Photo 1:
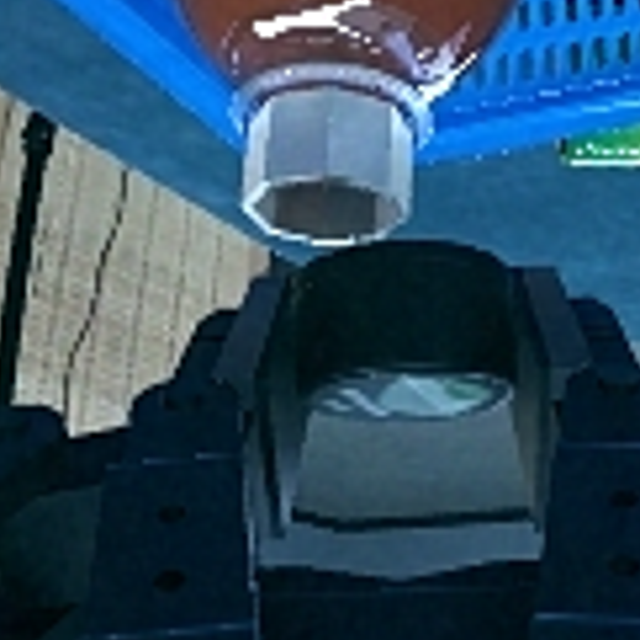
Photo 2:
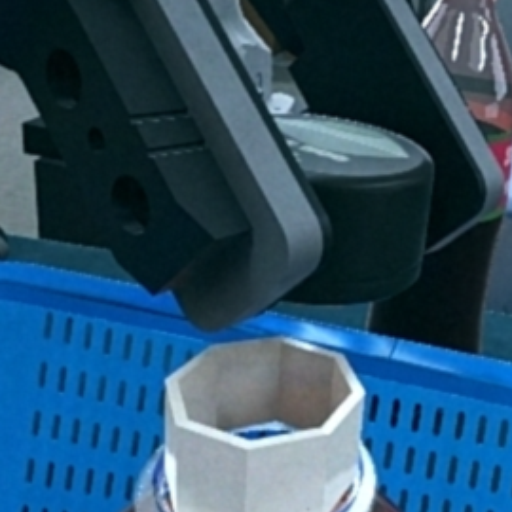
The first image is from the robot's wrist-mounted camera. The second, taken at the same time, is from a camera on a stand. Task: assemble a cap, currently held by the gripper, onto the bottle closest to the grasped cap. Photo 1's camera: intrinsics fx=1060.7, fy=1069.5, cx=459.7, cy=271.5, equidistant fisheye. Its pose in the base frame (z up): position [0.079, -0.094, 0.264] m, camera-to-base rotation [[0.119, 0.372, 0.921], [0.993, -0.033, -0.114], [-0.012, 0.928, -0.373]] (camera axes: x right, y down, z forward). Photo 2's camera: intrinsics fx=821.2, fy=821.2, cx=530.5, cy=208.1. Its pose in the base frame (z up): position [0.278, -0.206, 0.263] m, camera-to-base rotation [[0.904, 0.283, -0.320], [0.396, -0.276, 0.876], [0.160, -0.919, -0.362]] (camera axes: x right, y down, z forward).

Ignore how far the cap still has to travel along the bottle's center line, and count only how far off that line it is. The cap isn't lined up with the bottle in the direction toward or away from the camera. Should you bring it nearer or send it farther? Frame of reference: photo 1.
Farther

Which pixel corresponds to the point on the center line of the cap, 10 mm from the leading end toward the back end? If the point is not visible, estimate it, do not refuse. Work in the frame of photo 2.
(320,190)

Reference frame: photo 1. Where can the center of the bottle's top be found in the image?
(325,212)

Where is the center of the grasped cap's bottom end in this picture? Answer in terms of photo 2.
(311,257)

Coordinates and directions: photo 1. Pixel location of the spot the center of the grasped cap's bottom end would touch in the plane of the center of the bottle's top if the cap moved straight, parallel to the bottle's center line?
(405,196)

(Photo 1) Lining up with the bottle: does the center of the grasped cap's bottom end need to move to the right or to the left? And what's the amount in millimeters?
11.7 mm left

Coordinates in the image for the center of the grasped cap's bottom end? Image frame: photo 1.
(402,280)

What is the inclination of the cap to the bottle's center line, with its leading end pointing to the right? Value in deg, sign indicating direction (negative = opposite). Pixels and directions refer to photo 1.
-3.8

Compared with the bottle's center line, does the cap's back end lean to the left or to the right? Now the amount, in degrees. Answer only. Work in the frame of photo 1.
3.8 deg right

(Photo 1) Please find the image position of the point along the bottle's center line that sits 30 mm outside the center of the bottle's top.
(312,408)

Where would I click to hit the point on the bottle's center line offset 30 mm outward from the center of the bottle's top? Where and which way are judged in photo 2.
(278,173)

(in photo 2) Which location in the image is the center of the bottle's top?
(267,386)

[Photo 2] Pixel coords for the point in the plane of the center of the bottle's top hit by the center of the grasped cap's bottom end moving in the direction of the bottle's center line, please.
(305,336)
